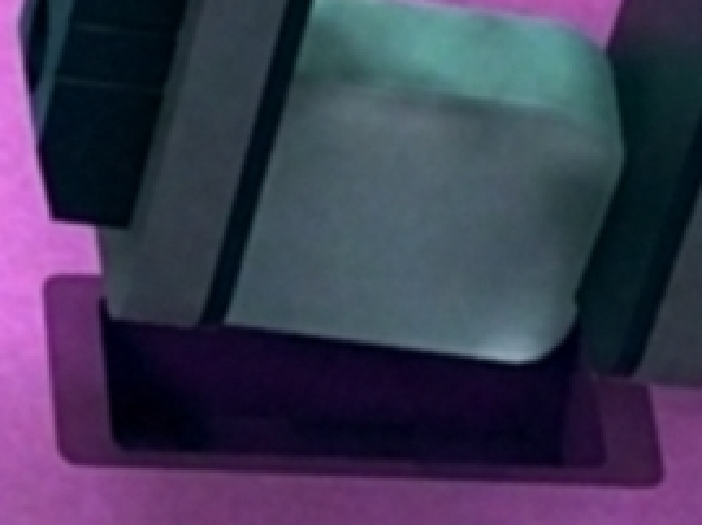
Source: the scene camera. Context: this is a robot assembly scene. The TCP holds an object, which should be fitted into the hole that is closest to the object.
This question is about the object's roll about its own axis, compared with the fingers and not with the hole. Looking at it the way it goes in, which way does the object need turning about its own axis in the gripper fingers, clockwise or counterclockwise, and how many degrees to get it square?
2° counterclockwise

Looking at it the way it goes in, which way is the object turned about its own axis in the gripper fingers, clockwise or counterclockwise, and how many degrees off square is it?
2° clockwise

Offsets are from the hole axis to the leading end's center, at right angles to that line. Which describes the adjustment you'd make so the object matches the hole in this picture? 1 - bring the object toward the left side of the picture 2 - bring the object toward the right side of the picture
2

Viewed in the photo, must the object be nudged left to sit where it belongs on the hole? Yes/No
No

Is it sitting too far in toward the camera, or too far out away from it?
Too far out away from it

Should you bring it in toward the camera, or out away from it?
In toward the camera

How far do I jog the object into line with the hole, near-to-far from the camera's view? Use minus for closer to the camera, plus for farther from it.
-4.4 mm

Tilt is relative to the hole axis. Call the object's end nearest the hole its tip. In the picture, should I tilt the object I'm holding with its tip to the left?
No

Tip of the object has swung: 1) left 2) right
1

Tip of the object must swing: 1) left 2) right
2
